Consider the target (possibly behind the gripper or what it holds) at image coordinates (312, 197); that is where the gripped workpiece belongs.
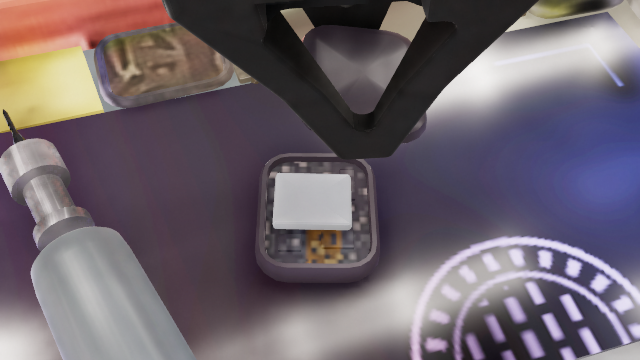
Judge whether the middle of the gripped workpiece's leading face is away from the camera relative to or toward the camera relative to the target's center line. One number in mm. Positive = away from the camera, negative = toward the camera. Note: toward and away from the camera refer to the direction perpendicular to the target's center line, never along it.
16.3
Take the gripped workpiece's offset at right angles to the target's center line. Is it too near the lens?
No
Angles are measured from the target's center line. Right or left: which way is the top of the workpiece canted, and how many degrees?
Right, 6.3 degrees
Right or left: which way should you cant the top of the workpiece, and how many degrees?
Left, 6.3 degrees
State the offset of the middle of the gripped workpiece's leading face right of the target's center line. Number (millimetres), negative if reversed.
12.0
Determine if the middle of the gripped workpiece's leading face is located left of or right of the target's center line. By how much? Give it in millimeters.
right, 12.0 mm
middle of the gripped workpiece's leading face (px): (360, 84)
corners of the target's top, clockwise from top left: (275, 170), (351, 172), (352, 226), (271, 224)
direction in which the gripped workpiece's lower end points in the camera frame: [-0.13, 0.59, 0.80]
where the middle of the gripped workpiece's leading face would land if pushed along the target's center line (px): (353, 158)
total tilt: 6.3 degrees
